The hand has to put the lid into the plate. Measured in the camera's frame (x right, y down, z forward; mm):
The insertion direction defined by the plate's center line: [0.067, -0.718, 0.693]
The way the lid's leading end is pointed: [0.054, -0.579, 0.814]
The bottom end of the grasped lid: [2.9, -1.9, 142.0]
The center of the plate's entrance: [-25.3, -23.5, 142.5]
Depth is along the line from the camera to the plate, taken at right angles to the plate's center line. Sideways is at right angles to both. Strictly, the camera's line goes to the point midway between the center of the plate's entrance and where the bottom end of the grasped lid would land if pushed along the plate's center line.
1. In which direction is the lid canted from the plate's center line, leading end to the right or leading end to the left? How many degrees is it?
Right, 1.4°

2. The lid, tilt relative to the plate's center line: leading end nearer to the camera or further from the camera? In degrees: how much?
Further, 10.5°

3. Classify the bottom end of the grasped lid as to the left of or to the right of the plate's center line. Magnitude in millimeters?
Right, 31.5 mm

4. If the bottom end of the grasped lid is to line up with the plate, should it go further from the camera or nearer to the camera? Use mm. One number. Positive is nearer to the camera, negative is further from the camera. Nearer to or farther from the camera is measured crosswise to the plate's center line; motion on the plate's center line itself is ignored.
8.8
